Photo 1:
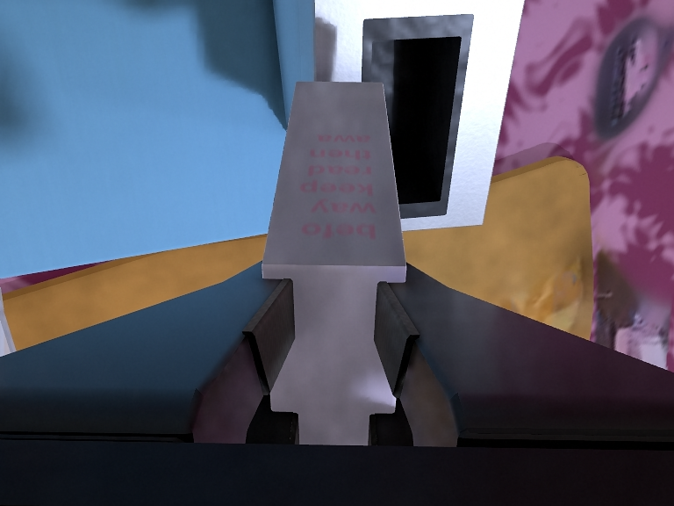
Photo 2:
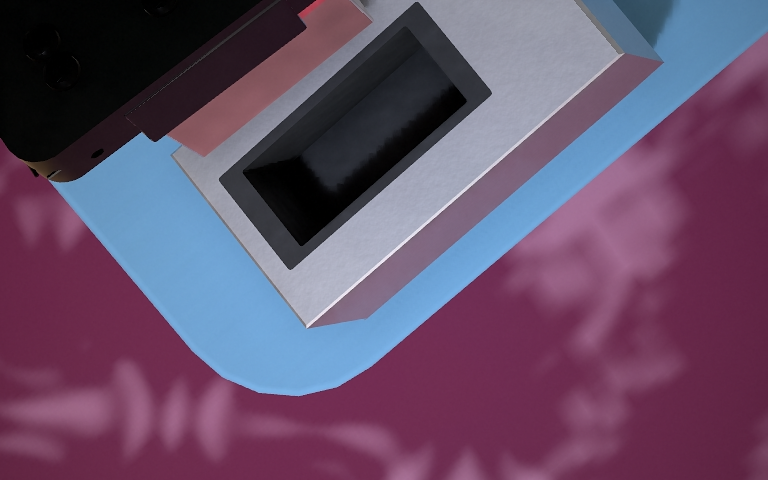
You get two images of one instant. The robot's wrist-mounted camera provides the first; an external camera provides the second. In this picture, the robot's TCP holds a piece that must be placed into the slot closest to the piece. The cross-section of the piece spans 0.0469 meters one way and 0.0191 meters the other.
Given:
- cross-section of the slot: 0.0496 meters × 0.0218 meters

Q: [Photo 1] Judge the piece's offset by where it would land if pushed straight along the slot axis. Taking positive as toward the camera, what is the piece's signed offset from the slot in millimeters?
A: +6.7 mm
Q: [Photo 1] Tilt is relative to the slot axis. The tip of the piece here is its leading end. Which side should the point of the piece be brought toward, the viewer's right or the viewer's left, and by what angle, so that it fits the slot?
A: The viewer's left, 5°
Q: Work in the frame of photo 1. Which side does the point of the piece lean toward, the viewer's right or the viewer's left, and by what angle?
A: The viewer's right, 5°
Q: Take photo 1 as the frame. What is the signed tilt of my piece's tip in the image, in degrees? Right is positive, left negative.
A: 5°
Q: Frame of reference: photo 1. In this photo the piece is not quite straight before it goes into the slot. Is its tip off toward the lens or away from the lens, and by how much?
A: Away from the lens, 10°
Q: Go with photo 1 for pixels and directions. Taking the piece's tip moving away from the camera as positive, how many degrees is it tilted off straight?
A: 10°
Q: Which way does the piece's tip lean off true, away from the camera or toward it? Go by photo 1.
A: Away
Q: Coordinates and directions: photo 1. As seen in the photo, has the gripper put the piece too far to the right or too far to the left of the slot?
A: It has put it too far to the left.
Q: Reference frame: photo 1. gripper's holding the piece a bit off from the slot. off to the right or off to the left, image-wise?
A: to the left
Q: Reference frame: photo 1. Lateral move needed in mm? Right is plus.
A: 20.5 mm
